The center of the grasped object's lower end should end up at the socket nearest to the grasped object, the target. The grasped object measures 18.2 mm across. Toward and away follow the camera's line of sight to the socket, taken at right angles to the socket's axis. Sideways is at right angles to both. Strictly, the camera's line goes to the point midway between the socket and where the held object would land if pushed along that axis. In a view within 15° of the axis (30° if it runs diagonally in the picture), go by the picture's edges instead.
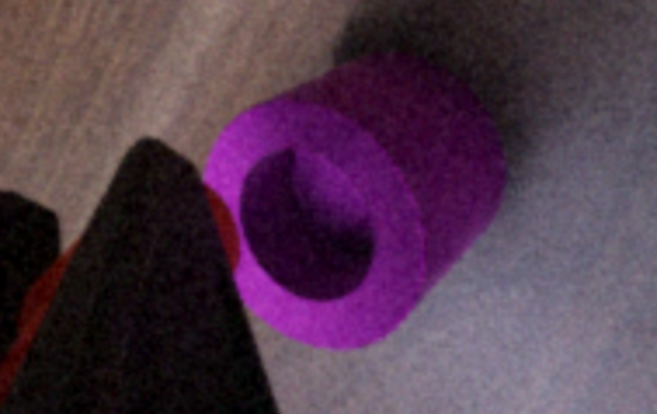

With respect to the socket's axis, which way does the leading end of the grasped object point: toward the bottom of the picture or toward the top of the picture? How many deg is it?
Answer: Up, 11°

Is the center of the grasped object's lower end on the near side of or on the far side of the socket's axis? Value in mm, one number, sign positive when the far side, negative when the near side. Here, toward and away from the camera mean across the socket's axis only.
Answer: 0.8

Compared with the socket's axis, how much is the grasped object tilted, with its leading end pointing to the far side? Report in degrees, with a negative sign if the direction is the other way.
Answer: 15

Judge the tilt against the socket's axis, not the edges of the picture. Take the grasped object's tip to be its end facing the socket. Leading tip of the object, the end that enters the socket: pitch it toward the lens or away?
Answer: Toward the lens

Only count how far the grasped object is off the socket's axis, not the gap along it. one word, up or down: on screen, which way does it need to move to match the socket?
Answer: down
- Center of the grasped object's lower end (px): (174, 238)
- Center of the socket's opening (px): (303, 224)
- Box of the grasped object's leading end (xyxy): [111, 169, 241, 306]
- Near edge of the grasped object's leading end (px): (225, 199)
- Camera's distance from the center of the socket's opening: 15.6 cm
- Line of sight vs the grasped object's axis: 28°
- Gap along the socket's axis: 25.8 mm
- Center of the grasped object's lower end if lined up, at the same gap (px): (210, 291)
